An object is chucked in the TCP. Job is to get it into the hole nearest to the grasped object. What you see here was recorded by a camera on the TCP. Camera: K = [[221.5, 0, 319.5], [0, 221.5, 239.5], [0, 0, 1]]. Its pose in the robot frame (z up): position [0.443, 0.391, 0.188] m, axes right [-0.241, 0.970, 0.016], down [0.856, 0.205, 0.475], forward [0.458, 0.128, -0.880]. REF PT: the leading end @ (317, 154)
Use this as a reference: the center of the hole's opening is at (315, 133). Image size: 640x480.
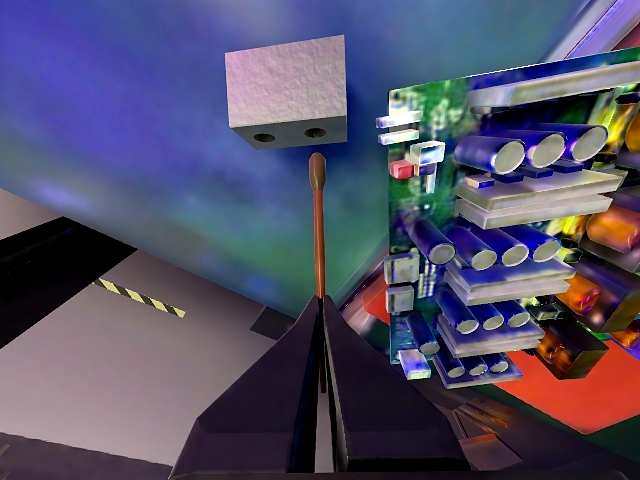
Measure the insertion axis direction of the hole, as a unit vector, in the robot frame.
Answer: [-0.87, -0.25, -0.43]
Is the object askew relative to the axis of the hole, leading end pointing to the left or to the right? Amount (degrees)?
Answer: Right, 1°
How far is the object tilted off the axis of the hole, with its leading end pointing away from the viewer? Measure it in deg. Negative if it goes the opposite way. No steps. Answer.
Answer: +10
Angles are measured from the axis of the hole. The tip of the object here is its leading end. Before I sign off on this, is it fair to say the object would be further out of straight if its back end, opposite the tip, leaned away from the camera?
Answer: No
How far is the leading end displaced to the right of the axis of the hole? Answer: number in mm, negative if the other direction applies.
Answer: +0.6
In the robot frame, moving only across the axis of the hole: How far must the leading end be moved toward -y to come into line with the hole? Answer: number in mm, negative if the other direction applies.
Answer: +0.3
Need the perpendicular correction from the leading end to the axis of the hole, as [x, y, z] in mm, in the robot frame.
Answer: [1.1, -0.3, -2.1]
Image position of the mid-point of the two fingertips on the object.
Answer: (321, 304)
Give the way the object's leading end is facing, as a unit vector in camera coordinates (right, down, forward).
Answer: [-0.03, -0.99, 0.12]
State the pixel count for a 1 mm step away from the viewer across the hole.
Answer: 0.8
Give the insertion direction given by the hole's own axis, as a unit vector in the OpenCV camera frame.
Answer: [-0.04, -1.00, -0.05]
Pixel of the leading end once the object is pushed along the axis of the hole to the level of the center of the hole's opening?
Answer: (316, 131)
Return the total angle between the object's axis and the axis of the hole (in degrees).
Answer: 10°
